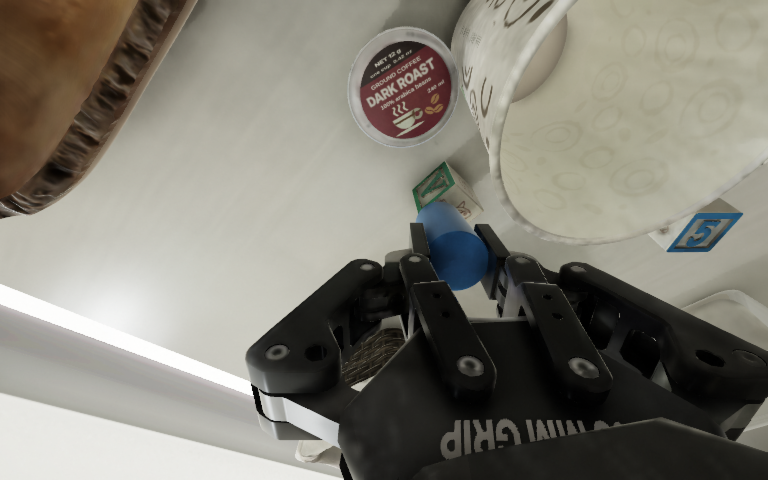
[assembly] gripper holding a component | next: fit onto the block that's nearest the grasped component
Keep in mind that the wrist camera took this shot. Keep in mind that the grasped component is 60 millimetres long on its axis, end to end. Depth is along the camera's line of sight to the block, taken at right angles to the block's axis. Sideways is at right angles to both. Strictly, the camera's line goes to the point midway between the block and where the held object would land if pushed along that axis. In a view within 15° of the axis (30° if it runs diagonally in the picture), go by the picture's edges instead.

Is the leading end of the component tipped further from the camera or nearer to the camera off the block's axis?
Further
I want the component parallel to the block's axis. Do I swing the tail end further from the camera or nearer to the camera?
Further
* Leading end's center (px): [438, 224]
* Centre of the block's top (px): [451, 212]
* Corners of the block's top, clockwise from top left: [418, 214], [455, 183], [484, 210], [448, 238]
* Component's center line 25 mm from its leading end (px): [444, 237]
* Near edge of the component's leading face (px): [430, 203]
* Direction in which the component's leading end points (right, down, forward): [0.02, -0.32, 0.95]
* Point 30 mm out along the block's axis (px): [463, 243]
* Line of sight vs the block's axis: 38°
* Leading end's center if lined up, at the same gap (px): [454, 219]
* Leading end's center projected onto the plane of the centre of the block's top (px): [436, 217]
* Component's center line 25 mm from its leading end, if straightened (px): [447, 251]
